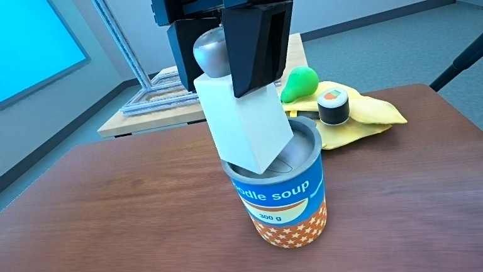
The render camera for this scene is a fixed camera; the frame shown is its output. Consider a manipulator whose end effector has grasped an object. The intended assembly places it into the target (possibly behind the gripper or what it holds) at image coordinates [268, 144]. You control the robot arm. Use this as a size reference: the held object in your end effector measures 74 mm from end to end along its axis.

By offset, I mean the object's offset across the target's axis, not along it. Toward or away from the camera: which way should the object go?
Away from the camera
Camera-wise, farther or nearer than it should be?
Nearer
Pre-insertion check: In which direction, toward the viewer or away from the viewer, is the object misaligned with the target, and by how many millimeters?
Toward the viewer, 3.1 mm
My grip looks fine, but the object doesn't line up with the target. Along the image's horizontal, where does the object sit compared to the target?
To the left of it.
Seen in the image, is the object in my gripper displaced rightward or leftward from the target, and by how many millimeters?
Leftward, 7.8 mm
